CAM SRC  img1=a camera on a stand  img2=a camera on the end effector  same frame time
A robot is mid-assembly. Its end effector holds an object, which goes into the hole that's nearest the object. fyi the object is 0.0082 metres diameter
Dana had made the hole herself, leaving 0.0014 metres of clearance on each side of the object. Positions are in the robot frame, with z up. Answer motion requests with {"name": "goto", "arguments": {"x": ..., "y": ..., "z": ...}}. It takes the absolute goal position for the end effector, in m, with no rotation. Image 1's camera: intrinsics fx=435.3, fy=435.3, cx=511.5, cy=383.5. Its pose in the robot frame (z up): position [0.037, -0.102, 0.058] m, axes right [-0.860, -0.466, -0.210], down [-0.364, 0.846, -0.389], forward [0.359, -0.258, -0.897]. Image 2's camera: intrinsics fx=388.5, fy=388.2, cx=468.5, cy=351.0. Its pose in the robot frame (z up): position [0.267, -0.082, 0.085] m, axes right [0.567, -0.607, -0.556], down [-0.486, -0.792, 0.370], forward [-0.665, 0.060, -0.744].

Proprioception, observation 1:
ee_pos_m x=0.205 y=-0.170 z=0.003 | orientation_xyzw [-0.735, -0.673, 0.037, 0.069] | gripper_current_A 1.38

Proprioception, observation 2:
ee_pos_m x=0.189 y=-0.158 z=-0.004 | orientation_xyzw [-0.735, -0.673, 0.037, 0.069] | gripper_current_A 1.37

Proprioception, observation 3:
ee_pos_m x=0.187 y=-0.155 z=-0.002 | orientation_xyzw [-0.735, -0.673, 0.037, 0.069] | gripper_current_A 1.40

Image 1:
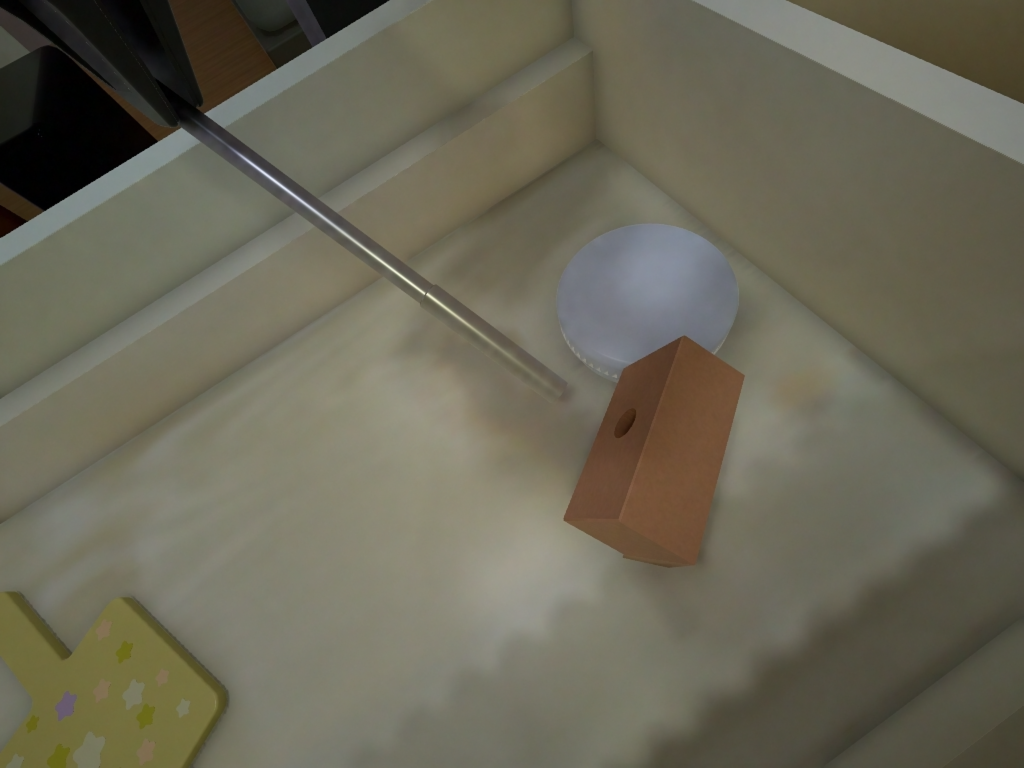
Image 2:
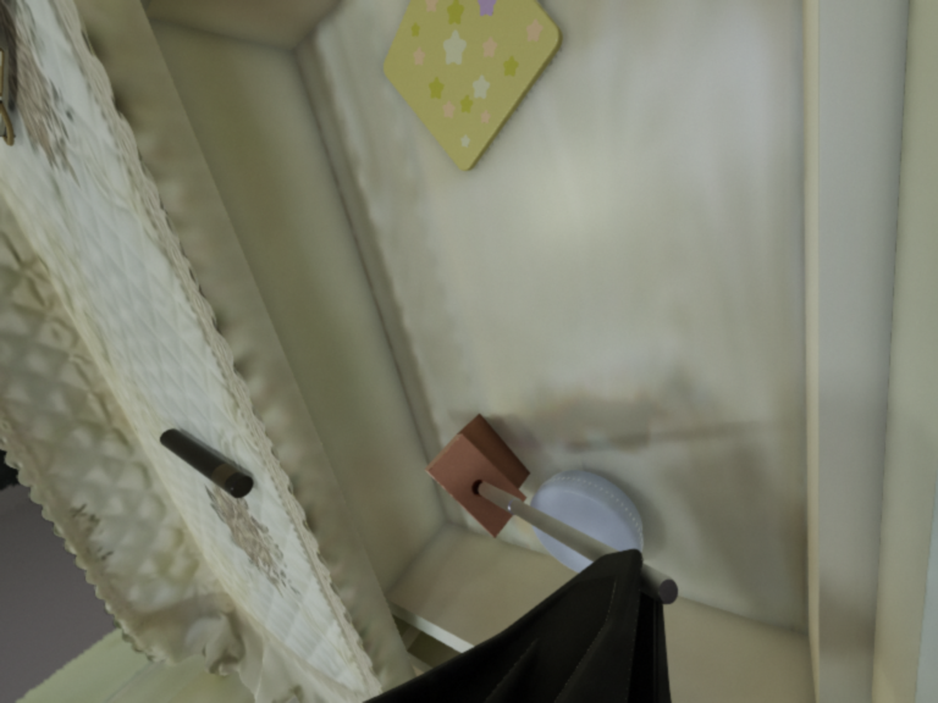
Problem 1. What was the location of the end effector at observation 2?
x=0.189 y=-0.158 z=-0.004
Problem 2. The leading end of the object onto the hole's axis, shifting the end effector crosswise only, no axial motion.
{"name": "goto", "arguments": {"x": 0.188, "y": -0.158, "z": -0.003}}
